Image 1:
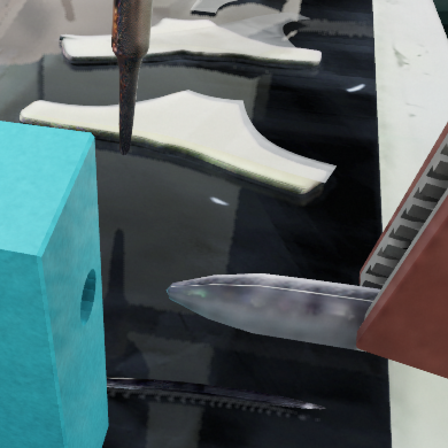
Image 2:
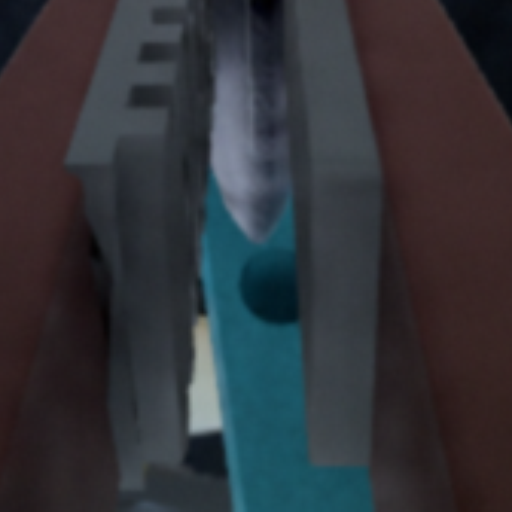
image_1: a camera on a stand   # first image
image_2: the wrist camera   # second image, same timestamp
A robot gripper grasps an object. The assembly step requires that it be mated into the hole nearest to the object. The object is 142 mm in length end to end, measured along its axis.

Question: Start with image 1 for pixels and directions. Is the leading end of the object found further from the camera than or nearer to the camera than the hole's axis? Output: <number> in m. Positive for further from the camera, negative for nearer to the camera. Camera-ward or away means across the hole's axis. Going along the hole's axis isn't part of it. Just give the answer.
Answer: -0.0002

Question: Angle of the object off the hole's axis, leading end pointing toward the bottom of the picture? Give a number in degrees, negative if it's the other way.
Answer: +1
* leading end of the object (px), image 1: (166, 290)
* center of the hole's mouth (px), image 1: (88, 297)
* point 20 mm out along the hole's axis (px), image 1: (194, 317)
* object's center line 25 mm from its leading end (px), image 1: (308, 313)
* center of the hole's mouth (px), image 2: (278, 284)
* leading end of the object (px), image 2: (259, 237)
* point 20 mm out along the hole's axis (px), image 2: (278, 184)
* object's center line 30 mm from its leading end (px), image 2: (253, 54)
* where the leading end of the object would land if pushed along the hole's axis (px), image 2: (260, 306)
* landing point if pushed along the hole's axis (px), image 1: (92, 276)
